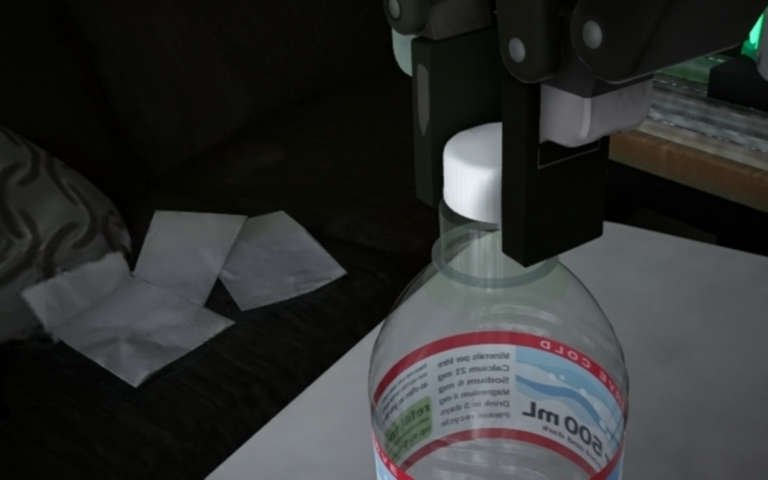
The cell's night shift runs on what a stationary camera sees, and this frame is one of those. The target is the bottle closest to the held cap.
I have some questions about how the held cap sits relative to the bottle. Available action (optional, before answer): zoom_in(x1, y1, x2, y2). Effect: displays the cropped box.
zoom_in(380, 60, 640, 320)
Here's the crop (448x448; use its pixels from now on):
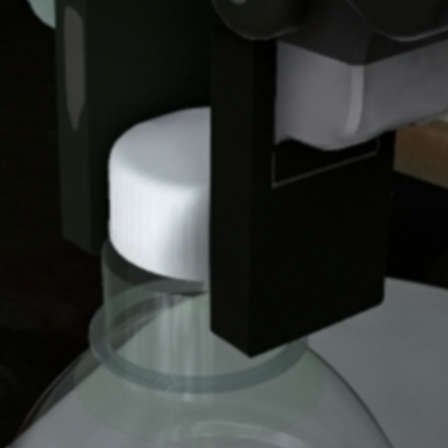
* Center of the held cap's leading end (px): (218, 228)
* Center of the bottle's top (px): (197, 325)
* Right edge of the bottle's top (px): (309, 324)
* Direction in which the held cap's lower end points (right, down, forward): [0.07, 0.86, 0.50]
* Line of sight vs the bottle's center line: 59.3 degrees
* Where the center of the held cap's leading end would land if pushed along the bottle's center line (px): (219, 317)
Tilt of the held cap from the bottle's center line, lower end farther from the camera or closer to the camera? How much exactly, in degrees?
0.6 degrees farther
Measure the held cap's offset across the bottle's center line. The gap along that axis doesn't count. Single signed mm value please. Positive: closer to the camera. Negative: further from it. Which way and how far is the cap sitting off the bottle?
-2
